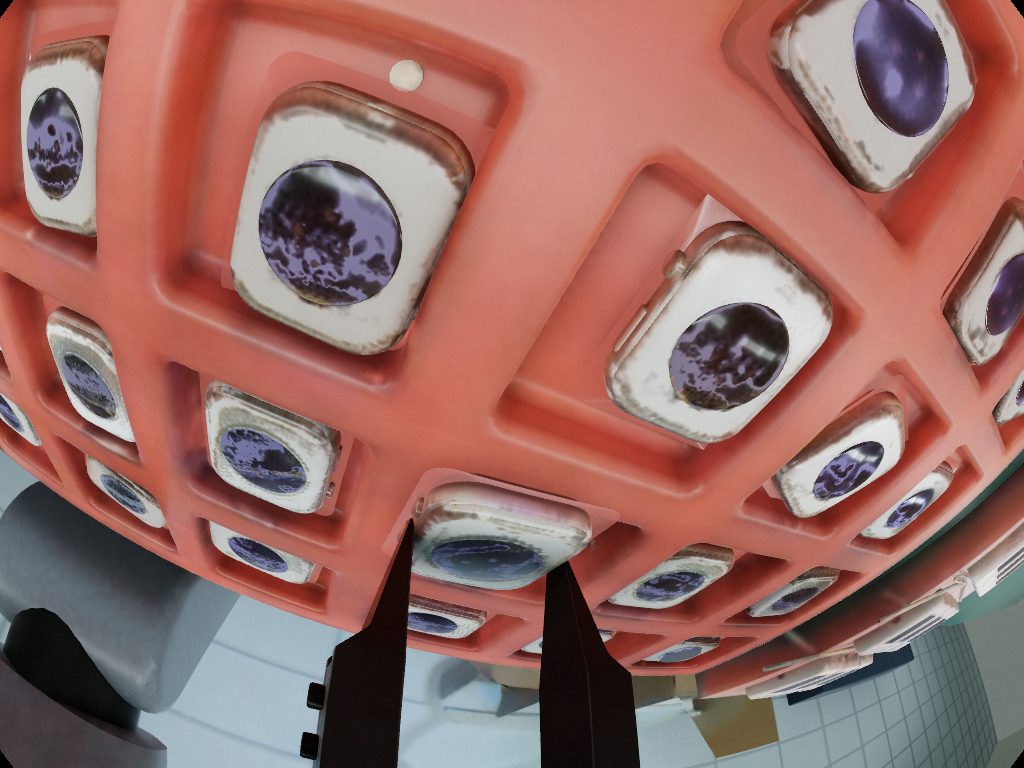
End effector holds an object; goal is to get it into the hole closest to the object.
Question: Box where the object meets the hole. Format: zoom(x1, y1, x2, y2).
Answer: zoom(240, 170, 750, 680)
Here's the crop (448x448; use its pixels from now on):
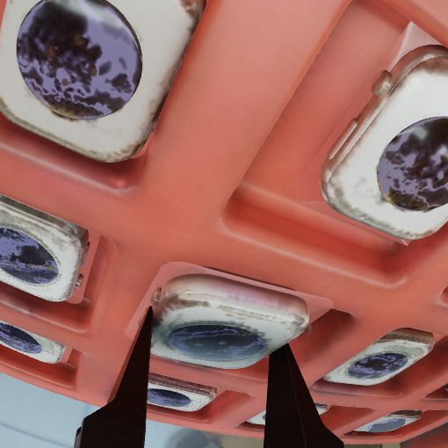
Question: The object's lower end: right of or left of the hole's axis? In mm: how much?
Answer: 7.0 mm left
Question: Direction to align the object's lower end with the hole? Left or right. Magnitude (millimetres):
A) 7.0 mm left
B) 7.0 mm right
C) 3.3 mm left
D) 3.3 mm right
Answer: B
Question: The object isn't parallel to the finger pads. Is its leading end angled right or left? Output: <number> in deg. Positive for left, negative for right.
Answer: 0.0
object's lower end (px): (218, 311)
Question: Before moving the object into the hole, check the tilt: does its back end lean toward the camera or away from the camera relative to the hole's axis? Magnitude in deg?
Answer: 5.6 degrees away
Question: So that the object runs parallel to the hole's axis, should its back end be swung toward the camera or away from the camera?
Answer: toward
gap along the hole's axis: 2.4 mm
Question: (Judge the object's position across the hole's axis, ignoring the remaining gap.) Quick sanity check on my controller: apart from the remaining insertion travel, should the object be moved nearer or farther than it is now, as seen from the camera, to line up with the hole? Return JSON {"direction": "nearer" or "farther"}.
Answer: {"direction": "farther"}
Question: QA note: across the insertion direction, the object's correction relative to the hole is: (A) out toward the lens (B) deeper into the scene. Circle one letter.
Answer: B
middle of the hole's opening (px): (240, 340)
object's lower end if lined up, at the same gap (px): (240, 346)
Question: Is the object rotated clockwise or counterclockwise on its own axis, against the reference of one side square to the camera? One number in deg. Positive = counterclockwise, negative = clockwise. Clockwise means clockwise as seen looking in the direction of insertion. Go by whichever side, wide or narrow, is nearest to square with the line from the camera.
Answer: -21.3
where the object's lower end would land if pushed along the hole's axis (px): (219, 304)
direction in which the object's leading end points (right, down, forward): [0.02, -0.71, 0.71]
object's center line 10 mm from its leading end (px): (216, 344)
